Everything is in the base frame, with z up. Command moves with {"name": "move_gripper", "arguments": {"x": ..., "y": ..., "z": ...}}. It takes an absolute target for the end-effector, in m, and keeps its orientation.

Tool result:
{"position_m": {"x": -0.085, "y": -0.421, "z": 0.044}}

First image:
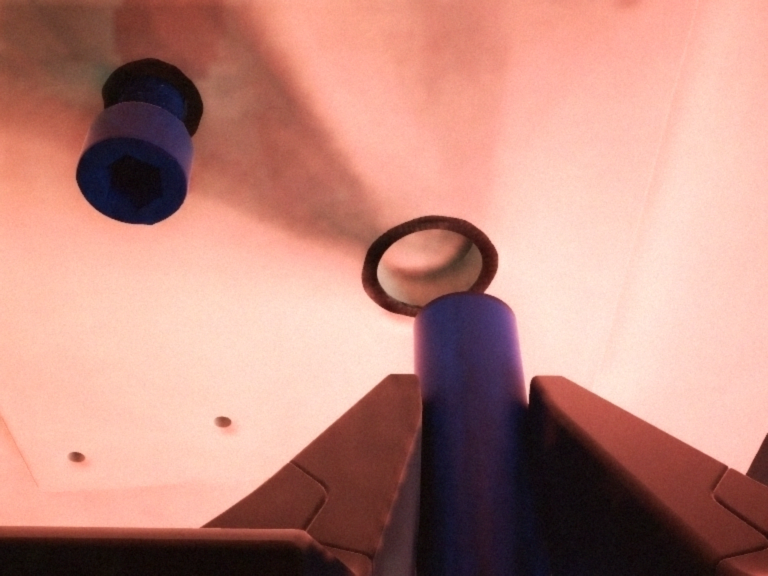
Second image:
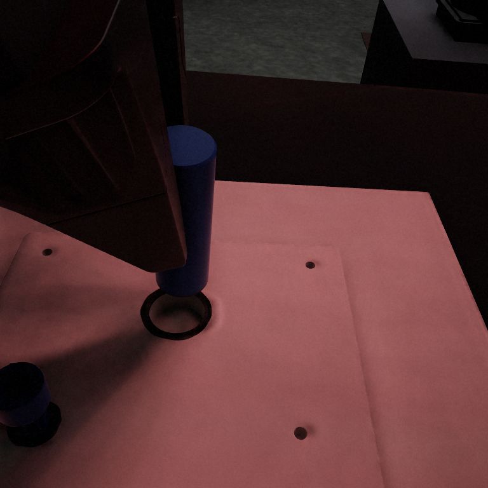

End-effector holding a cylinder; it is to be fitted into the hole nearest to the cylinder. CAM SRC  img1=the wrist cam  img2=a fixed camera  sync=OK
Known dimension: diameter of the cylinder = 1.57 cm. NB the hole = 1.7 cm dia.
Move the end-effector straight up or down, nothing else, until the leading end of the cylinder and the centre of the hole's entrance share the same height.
{"name": "move_gripper", "arguments": {"x": -0.085, "y": -0.421, "z": 0.033}}
